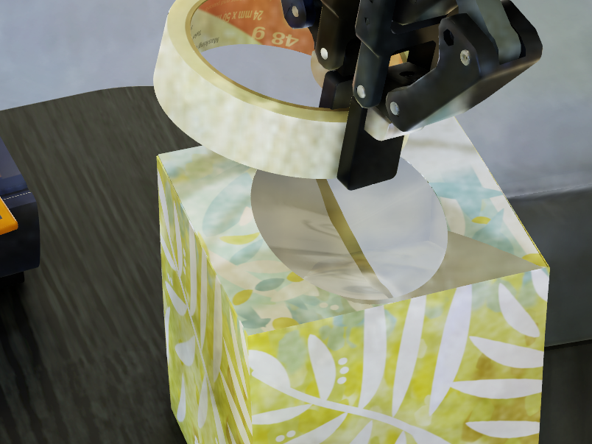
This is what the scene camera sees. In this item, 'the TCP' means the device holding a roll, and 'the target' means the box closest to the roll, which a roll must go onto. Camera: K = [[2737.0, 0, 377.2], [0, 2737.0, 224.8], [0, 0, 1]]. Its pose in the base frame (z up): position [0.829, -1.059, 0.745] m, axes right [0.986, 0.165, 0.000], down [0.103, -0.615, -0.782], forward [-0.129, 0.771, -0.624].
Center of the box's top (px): [348, 208]
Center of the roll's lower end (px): [282, 103]
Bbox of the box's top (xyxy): [157, 93, 549, 337]
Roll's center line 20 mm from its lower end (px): [294, 57]
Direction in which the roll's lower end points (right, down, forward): [-0.24, 0.80, 0.55]
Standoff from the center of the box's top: 38 mm
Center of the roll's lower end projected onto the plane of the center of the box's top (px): [284, 187]
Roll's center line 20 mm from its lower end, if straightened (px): [280, 58]
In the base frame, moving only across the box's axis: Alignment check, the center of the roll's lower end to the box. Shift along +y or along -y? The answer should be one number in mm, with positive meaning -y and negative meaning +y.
8
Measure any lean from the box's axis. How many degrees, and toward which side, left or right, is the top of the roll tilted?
14 degrees, right
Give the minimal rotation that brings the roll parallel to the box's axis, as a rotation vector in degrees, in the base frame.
[6, -13, 0]
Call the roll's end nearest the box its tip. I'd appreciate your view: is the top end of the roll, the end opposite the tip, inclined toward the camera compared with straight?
No
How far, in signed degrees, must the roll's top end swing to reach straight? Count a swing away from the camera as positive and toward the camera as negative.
-4°
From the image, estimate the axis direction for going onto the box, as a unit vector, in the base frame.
[0.00, 0.00, -1.00]
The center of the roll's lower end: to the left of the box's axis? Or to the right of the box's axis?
Left
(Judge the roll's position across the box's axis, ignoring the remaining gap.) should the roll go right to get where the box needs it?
yes
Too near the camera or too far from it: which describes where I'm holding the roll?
Too far from it.
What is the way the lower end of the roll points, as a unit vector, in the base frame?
[-0.23, -0.11, -0.97]
